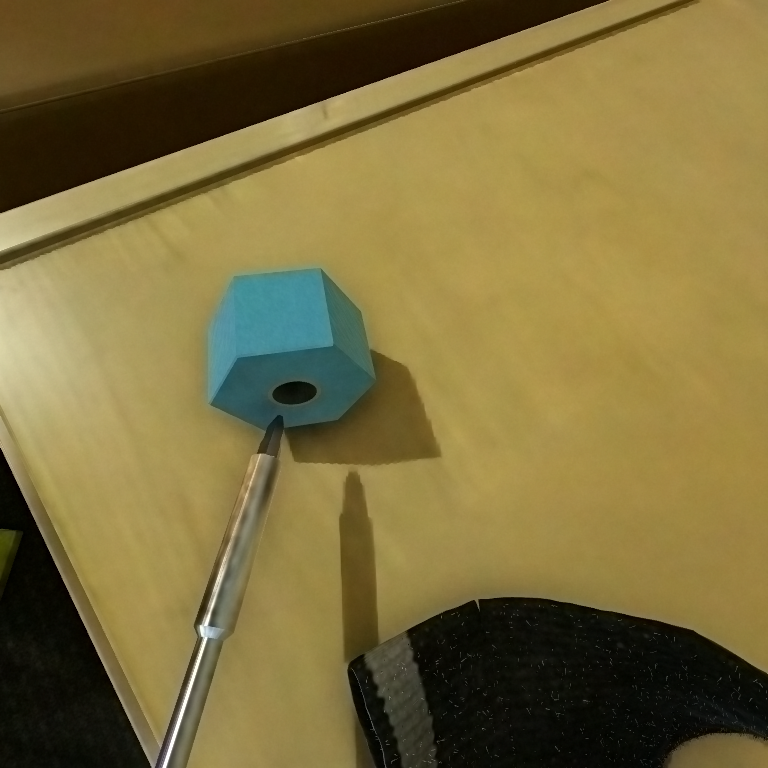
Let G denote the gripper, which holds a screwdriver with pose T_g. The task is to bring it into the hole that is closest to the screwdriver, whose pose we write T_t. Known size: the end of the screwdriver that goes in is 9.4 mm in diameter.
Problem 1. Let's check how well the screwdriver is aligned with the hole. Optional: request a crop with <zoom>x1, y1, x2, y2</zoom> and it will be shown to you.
<zoom>180, 360, 340, 520</zoom>
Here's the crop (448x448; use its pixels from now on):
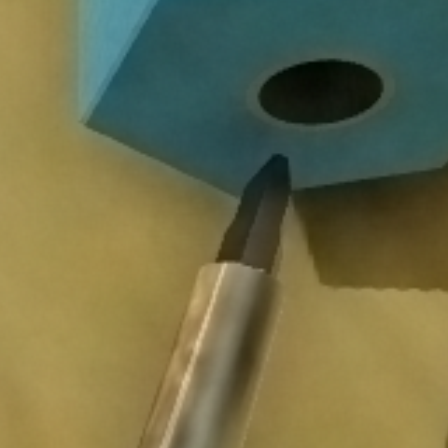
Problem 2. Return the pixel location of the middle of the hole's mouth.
(321, 93)
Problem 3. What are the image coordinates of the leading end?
(281, 158)
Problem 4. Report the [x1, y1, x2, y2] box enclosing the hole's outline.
[258, 59, 383, 124]
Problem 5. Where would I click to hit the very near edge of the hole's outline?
(319, 60)
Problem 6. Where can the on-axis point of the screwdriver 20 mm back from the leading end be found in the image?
(229, 322)
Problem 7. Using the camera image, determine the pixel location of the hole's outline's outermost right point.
(383, 87)
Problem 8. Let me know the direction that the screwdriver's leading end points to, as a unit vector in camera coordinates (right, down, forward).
[0.13, -0.79, 0.59]
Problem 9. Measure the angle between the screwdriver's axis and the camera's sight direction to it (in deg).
60.3
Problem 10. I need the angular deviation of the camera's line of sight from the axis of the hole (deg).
58.7
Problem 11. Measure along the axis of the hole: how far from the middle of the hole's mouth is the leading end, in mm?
5.8 mm
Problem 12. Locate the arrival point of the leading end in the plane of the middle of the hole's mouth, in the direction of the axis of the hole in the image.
(277, 114)
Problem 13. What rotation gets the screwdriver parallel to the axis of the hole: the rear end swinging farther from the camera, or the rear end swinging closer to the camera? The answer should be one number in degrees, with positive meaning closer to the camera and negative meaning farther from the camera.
-3.3
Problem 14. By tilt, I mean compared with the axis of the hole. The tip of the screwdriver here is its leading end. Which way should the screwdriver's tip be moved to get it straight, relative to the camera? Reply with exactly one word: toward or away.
toward
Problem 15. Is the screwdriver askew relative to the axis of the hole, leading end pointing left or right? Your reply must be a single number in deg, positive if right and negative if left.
19.0
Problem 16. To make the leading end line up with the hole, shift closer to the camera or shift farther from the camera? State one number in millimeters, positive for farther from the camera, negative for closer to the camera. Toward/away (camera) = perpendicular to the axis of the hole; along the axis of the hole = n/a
-3.6
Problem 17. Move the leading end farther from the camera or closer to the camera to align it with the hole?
Closer
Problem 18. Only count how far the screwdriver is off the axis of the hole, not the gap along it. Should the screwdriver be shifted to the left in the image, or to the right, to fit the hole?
It should be shifted to the right.
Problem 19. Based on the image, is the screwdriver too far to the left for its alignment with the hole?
Yes
